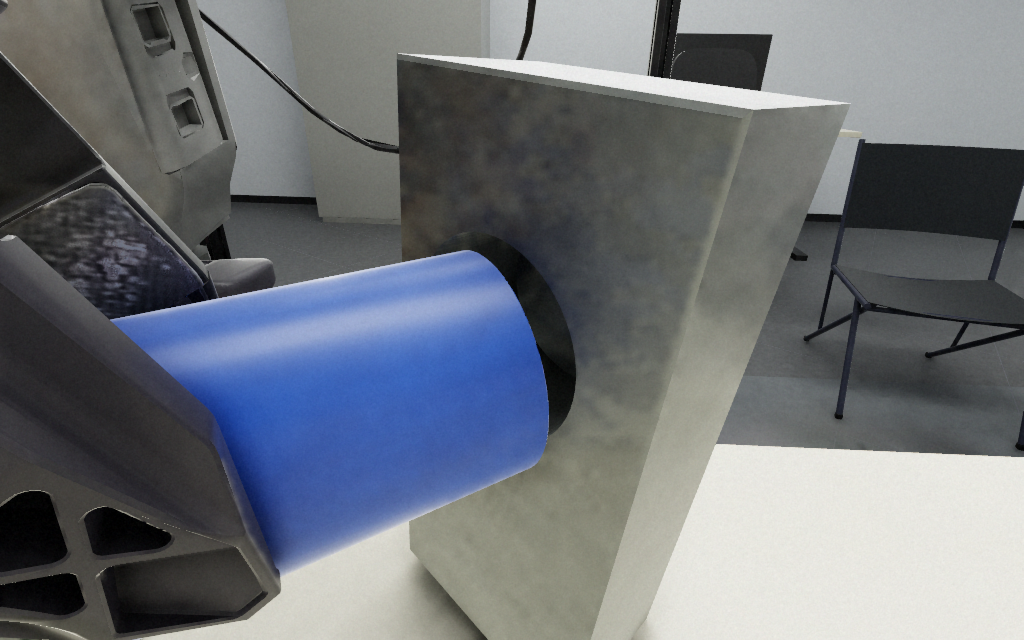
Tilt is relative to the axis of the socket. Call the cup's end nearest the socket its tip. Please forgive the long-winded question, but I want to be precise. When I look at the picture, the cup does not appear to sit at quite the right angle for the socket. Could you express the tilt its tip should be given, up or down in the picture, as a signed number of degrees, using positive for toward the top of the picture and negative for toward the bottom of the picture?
+7°
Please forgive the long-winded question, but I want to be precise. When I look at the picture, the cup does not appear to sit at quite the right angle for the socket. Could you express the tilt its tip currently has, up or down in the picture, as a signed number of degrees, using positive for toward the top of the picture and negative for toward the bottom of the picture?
-7°
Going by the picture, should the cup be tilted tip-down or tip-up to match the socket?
tip-up
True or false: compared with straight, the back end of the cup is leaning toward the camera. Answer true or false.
false
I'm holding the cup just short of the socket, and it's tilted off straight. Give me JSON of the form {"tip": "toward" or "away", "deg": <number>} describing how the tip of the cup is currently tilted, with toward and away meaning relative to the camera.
{"tip": "toward", "deg": 14}
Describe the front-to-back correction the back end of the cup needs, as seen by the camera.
Leaning toward the camera
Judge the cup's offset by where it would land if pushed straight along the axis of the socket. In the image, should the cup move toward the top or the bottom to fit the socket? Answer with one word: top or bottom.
top
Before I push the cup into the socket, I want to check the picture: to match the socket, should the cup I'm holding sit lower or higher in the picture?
higher
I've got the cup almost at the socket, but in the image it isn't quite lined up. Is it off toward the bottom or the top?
bottom
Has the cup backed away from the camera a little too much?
No
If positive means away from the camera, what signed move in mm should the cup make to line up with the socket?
+5.6 mm
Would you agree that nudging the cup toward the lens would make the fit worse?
Yes
